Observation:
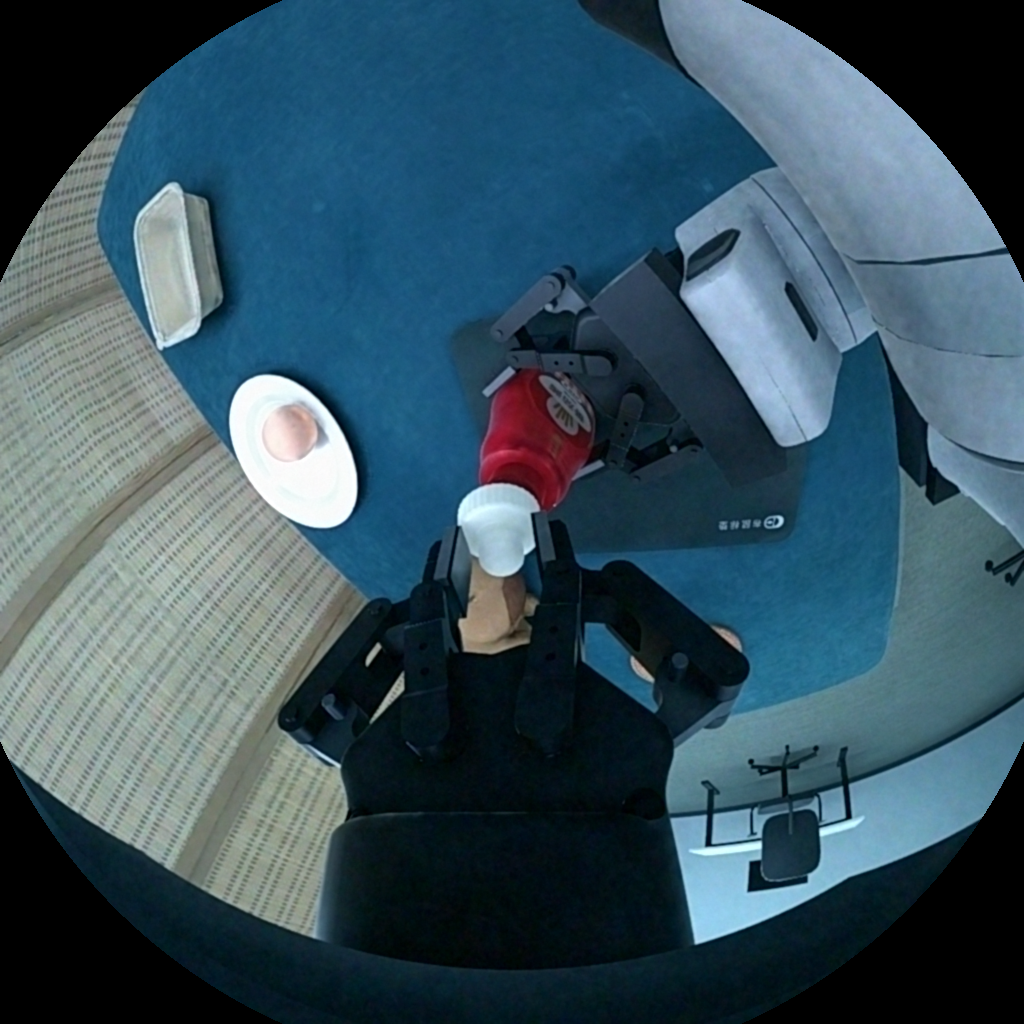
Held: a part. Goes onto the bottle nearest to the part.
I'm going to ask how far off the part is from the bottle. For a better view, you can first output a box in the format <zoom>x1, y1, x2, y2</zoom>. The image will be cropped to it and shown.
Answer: <zoom>450, 440, 590, 580</zoom>
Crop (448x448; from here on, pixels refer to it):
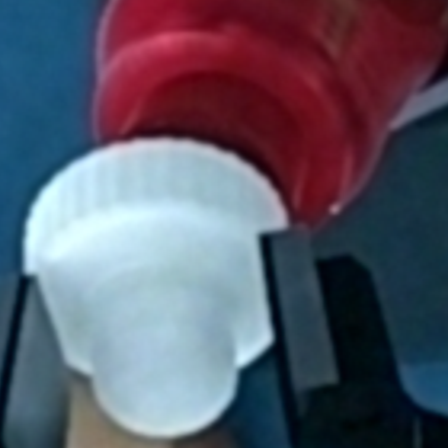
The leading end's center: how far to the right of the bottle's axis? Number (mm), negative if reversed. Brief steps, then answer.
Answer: Leading end at (157, 240), bottle at (200, 191)
Gap along the axis ≈ 13.0 mm
Pushed straight on, it lands at (179, 190)
Its miss has a component of 19.8 px to the left
Scale that way ≈ 6.41 px/mm
Offset = 19.8 / 6.41 = 3.1 mm
So: -3.1
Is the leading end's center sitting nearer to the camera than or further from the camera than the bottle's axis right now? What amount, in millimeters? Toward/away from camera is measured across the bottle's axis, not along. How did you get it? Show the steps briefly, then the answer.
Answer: Leading end at (157, 240), bottle at (200, 191)
Gap along the axis ≈ 13.0 mm
Pushed straight on, it lands at (179, 190)
Its miss has a component of 7.2 px further from the camera
Scale that way ≈ 5.05 px/mm
Offset = 7.2 / 5.05 = 1.4 mm
So: Further, 1.4 mm
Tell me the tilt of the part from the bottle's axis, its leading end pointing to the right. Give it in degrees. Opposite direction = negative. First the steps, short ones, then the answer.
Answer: Leading end at (157, 240)
30 mm back along its center line: (165, 396)
If it were straight, that would be at (97, 377)
The difference has a component of 69.9 px to the right
At about 7.64 px/mm, that's 69.9 / 7.64 = 9.1 mm
Its rear end leans asin(9.1 / 30) = 18° that way, so its leading end points to the left
So: -18
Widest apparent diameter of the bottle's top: 192 px
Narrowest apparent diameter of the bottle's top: 152 px
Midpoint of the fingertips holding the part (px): (159, 333)
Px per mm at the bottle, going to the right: 6.4
